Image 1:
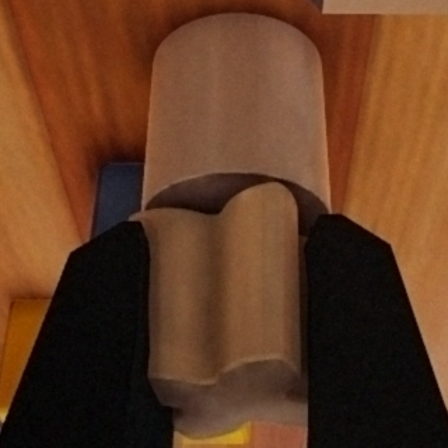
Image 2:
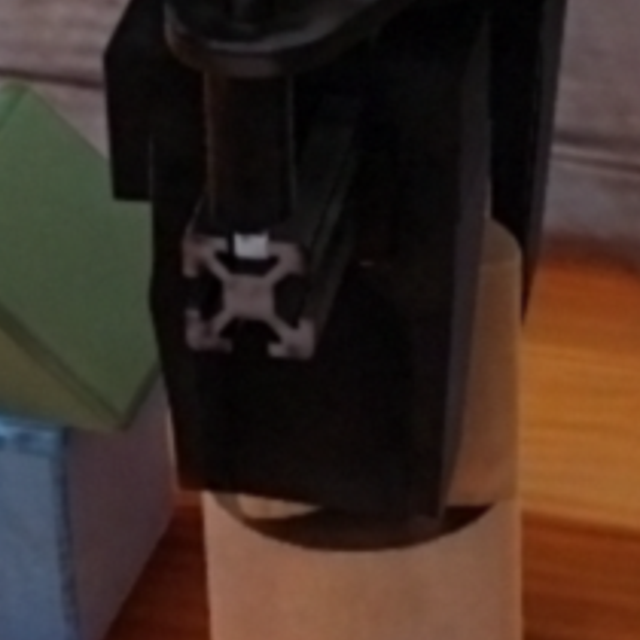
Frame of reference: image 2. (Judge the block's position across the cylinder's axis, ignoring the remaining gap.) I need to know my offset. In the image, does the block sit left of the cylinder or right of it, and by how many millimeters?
Right of it, 0.7 mm
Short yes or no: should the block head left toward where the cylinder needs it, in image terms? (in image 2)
Yes
